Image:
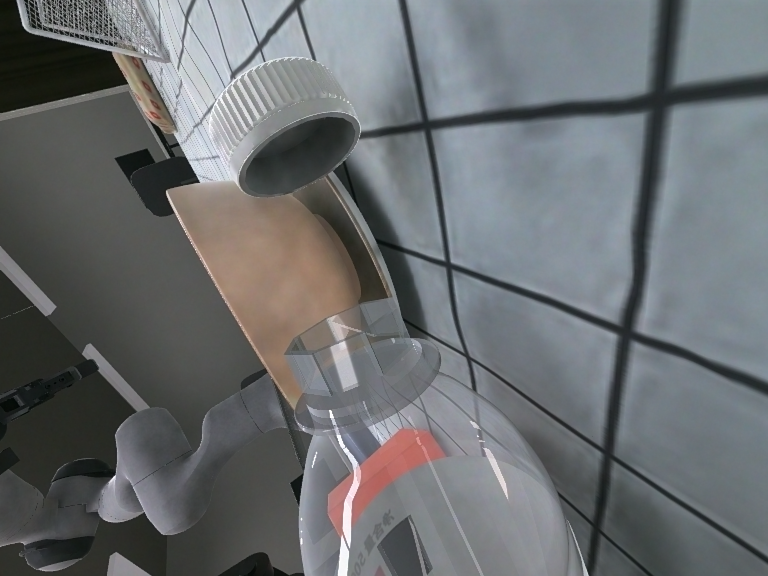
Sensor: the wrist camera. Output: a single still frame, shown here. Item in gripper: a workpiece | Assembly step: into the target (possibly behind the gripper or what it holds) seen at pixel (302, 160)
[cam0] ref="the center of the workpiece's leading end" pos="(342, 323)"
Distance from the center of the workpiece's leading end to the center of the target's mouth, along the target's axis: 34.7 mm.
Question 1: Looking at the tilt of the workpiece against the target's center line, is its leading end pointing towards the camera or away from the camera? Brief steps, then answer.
If it were straight, the workpiece would be seen about 92° from end-on
It's seen about 104° from end-on
Its tail end leans 104 - 92 = 12° away from the camera, so its leading end points towards the camera
=> Towards

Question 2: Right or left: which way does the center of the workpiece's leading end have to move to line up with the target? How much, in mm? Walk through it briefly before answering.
Leading end at (342, 323), target at (302, 160)
Gap along the axis ≈ 34.7 mm
Pushed straight in, it lands at (254, 172)
Its miss has a component of 47.9 px left
Scale that way ≈ 4.85 px/mm
Offset = 47.9 / 4.85 = 9.9 mm
=> Right, 9.9 mm

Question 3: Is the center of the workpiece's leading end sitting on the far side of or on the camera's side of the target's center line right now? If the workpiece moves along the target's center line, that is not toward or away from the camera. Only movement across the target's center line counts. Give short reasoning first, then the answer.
Leading end at (342, 323), target at (302, 160)
Gap along the axis ≈ 34.7 mm
Pushed straight in, it lands at (254, 172)
Its miss has a component of 11.4 px towards the camera
Scale that way ≈ 2.32 px/mm
Offset = 11.4 / 2.32 = 4.9 mm
=> Camera's side

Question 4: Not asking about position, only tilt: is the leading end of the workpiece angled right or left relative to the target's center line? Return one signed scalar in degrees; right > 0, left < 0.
6

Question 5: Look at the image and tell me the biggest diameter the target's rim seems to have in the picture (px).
122 px

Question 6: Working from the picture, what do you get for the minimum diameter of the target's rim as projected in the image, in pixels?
57 px

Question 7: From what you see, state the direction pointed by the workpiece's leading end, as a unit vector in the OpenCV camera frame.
[-0.37, -0.91, -0.19]

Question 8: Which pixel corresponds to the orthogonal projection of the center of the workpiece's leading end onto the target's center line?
(383, 299)

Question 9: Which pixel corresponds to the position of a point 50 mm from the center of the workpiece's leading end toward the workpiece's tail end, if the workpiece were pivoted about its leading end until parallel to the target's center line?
(468, 542)
